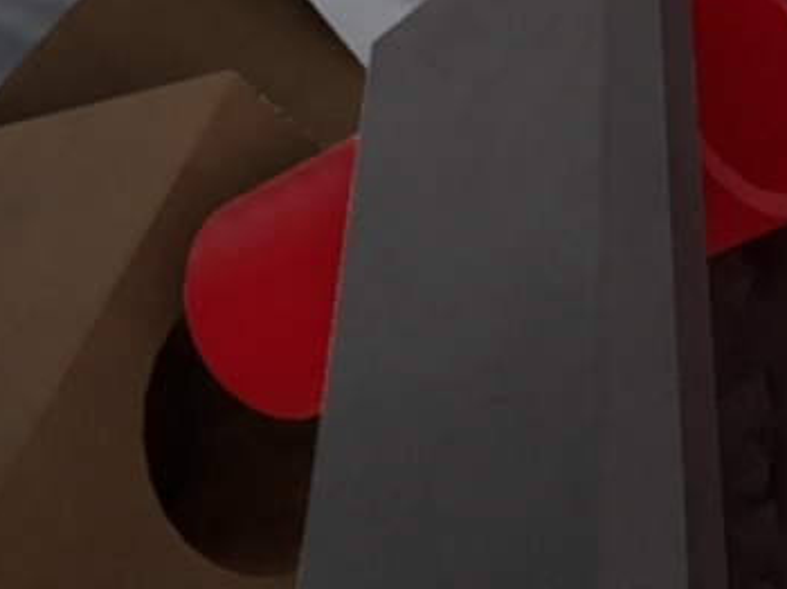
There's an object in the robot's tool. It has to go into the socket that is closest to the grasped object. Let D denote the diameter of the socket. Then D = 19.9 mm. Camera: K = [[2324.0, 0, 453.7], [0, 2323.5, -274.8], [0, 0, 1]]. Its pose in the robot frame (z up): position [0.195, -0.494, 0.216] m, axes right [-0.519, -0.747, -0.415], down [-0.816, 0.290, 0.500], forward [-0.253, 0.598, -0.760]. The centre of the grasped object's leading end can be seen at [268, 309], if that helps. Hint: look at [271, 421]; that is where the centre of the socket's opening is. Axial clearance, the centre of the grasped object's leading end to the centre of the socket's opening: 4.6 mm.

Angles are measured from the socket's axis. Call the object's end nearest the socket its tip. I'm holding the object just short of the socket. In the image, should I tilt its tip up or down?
Up
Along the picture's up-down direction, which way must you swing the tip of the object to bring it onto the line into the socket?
Upward
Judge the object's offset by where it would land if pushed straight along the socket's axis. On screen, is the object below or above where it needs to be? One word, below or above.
above
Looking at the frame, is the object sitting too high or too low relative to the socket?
Too high
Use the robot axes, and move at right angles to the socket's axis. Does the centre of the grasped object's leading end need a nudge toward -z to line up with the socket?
No
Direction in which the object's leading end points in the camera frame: [-0.65, 0.44, 0.62]
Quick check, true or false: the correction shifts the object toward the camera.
False
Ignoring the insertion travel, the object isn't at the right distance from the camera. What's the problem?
It's too close to the camera.
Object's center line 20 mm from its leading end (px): [466, 216]
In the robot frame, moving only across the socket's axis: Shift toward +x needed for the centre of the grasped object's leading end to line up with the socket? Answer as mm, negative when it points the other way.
-7.3
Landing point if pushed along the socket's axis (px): [232, 313]
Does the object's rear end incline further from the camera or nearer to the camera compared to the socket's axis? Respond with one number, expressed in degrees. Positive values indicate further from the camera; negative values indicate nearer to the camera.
6
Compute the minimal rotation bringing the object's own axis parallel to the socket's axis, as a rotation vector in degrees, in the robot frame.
[-13, -2, -5]
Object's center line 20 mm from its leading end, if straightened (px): [449, 291]
